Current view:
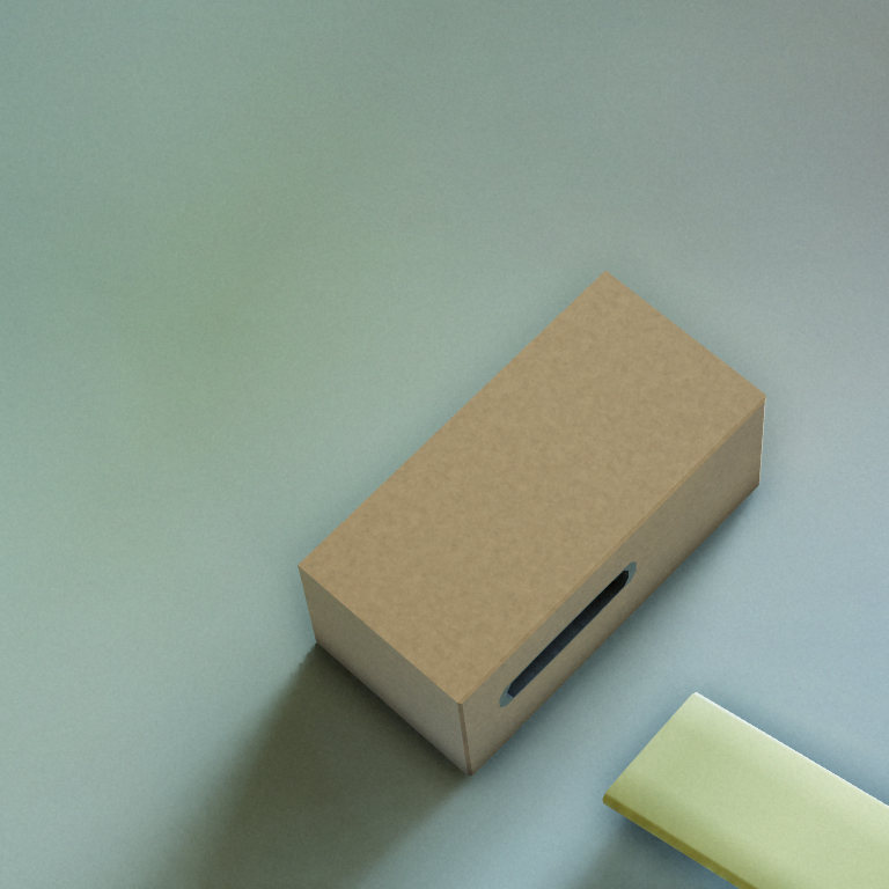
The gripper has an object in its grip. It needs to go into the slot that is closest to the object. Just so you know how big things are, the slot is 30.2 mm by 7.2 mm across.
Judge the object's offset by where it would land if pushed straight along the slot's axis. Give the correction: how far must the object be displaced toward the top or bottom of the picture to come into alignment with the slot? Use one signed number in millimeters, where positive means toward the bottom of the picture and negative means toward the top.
-6 mm
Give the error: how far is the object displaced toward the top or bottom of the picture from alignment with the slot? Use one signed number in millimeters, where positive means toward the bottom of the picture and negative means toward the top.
+6 mm
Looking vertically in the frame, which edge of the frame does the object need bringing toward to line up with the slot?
The top edge
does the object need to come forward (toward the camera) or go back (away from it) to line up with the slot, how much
forward, 9 mm
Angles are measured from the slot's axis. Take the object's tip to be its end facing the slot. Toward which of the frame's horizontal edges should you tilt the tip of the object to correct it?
Toward the top edge
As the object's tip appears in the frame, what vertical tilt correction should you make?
Tip tilted up
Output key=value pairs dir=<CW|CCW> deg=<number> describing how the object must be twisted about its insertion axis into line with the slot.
dir=CCW deg=5
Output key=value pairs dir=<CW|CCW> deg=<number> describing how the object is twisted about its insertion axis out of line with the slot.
dir=CW deg=5
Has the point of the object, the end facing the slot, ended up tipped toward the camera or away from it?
Away from it
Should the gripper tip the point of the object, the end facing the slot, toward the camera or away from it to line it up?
Toward the camera
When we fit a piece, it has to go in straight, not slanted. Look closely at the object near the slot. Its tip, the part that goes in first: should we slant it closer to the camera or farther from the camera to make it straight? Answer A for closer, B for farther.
A
